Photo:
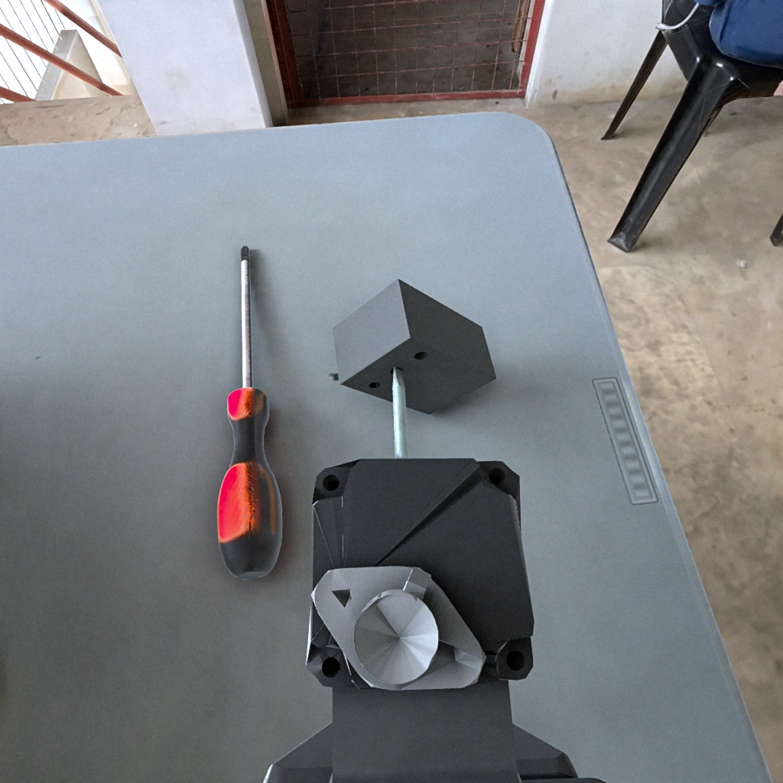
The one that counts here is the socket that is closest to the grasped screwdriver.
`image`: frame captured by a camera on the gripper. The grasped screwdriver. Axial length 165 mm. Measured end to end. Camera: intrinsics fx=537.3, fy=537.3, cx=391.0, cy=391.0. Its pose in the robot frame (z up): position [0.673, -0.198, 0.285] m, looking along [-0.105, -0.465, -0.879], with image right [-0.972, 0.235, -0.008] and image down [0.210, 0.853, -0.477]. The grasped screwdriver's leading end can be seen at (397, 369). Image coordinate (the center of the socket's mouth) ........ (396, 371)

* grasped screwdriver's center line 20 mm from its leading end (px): (399, 402)
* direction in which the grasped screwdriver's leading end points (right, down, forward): [-0.03, -0.78, 0.62]
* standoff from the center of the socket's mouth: 2.2 mm
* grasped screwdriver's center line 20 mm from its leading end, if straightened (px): (404, 406)
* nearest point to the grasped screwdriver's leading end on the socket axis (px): (397, 374)
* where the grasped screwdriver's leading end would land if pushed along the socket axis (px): (397, 365)
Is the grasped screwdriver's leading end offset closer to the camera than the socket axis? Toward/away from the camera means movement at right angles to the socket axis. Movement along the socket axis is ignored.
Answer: yes
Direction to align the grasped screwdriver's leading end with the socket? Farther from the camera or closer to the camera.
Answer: farther
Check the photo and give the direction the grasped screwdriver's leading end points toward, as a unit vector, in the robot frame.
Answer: [-0.20, -0.96, -0.17]
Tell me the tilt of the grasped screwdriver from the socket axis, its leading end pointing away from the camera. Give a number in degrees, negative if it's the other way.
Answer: 11
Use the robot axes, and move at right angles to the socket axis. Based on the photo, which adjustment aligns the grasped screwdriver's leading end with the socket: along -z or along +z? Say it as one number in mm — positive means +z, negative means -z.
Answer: -4.8
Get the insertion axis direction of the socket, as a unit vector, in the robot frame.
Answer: [-0.09, -1.00, 0.00]
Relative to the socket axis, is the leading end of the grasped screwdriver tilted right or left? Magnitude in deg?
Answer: 6 degrees right
